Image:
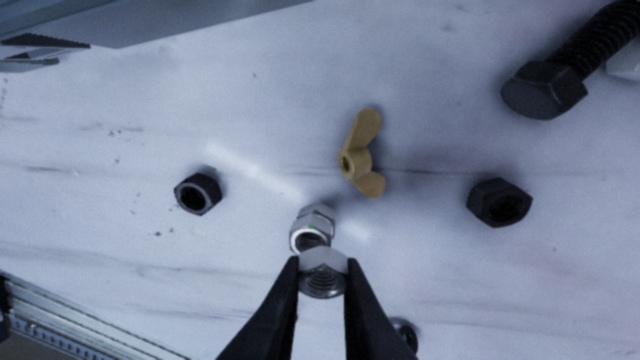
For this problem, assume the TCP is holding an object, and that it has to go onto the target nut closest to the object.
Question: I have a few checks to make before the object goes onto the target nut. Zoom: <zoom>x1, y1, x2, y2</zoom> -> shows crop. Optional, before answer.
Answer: <zoom>260, 210, 400, 350</zoom>
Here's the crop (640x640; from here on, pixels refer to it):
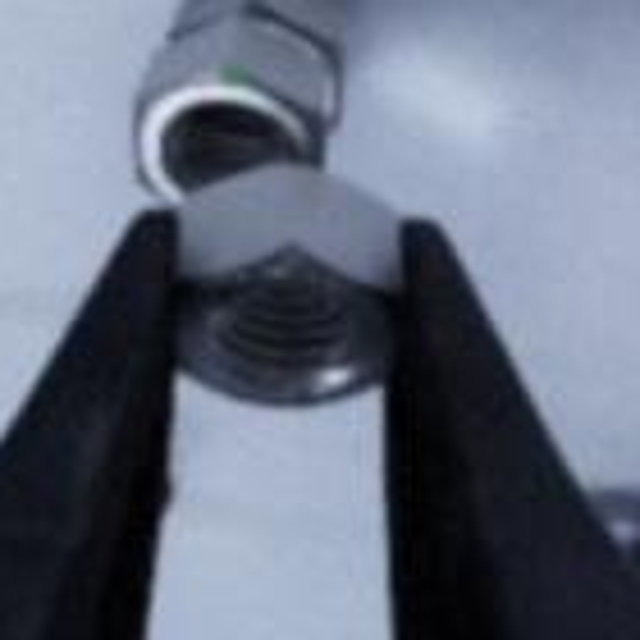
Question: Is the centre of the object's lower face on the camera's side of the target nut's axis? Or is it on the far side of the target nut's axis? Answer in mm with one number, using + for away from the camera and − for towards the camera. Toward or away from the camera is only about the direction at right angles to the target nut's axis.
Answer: -1.6
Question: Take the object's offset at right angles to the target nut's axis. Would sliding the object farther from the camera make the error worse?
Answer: No
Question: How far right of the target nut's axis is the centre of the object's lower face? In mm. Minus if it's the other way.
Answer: 8.6
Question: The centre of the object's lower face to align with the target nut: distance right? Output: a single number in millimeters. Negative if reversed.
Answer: -8.6
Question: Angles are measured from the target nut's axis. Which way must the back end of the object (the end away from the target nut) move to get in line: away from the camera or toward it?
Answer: Toward it
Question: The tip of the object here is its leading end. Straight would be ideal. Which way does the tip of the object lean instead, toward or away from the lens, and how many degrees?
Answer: Toward the lens, 6°
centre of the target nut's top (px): (225, 157)
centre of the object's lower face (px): (286, 238)
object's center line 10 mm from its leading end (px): (284, 324)
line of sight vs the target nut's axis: 42 deg
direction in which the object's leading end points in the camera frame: [0.03, -0.51, 0.86]
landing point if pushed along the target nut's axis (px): (297, 160)
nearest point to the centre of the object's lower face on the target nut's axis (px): (207, 233)
